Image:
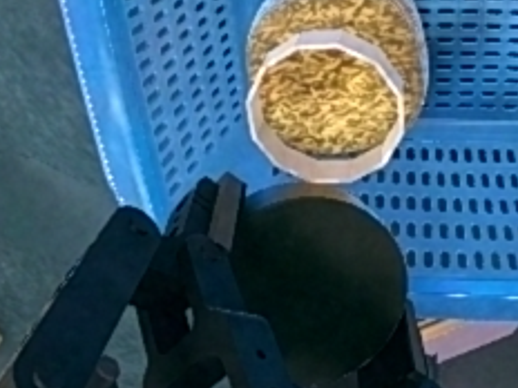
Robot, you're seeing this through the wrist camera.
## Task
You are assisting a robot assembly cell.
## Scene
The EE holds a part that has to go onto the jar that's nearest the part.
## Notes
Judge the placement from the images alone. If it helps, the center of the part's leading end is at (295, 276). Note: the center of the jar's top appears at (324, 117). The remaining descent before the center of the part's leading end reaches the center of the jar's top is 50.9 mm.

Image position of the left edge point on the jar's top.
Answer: (246, 98)
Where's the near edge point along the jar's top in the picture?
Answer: (341, 45)
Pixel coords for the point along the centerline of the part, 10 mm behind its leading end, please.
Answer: (301, 290)
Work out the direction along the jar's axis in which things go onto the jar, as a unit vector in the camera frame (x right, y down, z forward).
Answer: [0.16, -0.54, 0.83]
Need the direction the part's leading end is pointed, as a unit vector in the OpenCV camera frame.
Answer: [-0.18, -0.26, 0.95]
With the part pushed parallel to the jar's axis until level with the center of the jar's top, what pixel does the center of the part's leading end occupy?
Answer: (316, 187)
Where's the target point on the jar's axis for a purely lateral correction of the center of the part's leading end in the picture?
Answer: (302, 200)
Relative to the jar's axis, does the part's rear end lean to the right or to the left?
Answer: right
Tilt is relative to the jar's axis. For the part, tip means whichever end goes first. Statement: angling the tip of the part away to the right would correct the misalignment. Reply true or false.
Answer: true
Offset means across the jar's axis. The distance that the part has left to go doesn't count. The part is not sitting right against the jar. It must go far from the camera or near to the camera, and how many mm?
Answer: Near to the camera, by 30 mm.
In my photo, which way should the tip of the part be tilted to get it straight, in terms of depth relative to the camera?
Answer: Toward the camera
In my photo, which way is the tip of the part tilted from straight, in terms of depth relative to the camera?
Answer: Away from the camera
